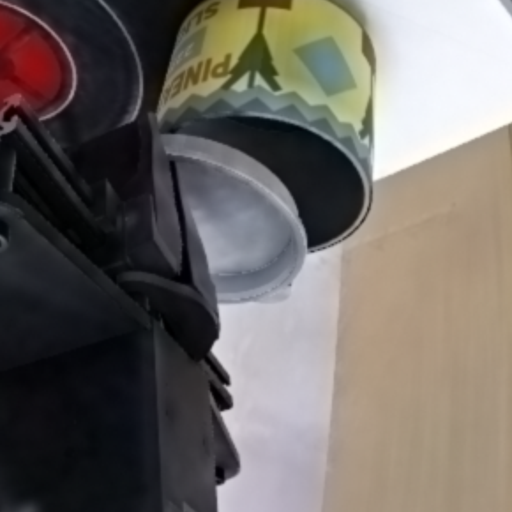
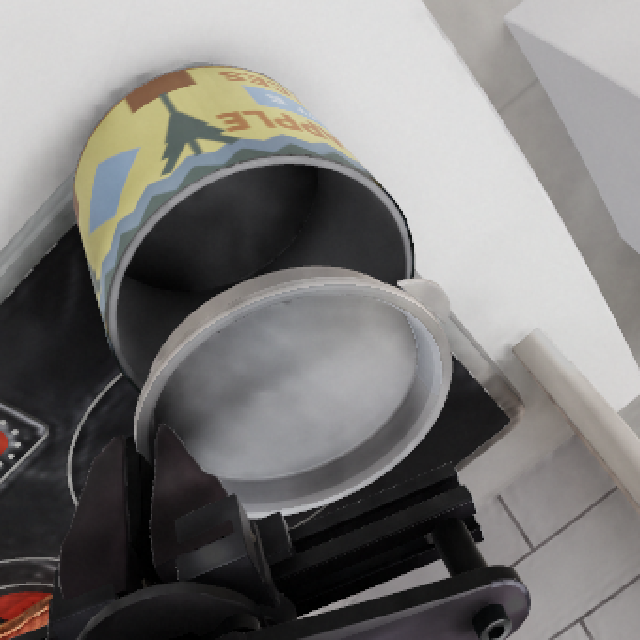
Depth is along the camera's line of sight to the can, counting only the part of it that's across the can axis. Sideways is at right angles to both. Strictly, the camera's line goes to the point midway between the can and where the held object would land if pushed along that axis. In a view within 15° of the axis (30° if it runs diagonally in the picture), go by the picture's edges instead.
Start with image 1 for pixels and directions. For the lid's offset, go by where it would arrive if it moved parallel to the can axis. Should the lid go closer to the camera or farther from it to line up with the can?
Closer

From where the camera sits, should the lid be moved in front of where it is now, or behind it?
in front

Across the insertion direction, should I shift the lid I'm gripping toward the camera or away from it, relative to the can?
I should shift it toward the camera.

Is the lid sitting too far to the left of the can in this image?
Yes

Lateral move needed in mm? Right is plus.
15.7 mm

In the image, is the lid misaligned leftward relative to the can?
Yes

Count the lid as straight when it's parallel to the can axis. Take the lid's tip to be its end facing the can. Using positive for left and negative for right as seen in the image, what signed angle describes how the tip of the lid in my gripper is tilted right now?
-3.4°

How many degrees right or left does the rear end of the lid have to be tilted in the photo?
3.4° right.

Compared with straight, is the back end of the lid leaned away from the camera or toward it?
Toward the camera

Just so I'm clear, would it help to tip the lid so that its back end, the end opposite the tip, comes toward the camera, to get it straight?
No
